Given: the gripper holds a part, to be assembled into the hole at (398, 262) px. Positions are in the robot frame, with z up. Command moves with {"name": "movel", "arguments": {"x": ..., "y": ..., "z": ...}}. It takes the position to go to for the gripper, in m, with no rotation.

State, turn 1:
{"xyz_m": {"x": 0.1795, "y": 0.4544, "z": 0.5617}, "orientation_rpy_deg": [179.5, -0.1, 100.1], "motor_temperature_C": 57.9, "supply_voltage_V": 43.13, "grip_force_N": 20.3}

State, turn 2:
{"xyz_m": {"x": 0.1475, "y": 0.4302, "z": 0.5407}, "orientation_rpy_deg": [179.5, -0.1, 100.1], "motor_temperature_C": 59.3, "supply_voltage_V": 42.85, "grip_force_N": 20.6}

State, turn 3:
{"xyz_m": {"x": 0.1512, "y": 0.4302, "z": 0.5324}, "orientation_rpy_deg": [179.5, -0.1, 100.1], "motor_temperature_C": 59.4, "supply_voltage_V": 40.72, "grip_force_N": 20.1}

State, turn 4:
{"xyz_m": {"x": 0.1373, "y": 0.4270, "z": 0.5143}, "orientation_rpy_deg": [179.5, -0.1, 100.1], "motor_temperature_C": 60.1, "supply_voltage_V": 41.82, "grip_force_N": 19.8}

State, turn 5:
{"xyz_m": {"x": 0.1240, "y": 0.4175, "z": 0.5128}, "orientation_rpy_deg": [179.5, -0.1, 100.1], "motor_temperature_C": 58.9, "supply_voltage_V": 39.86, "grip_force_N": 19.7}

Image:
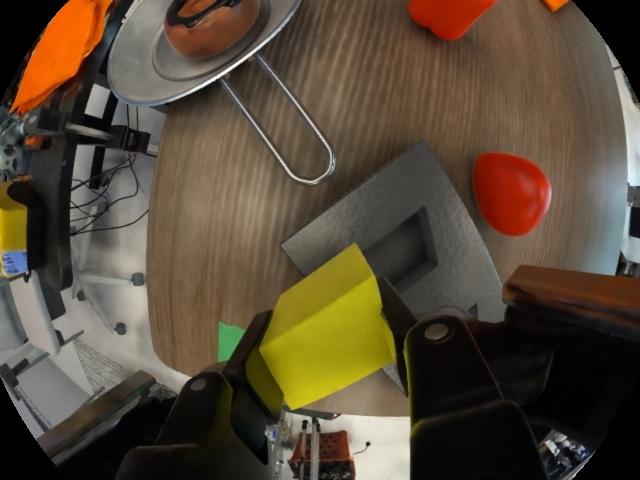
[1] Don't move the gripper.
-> {"name": "movel", "arguments": {"x": 0.1240, "y": 0.4175, "z": 0.5128}}
